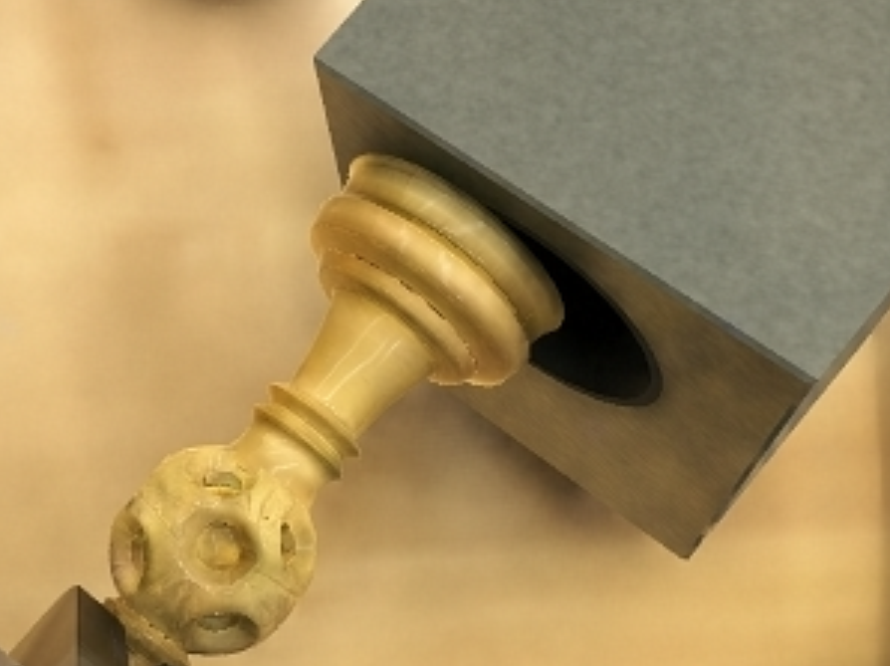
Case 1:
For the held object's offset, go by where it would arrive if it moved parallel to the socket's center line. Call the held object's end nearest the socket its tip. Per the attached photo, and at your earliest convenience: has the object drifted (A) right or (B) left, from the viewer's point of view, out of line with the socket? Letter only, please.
B
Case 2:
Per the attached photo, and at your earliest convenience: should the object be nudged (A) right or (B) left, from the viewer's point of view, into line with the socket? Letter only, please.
A
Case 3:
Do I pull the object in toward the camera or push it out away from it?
Push it out away from the camera, 1.9 mm.
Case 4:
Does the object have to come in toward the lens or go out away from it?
out
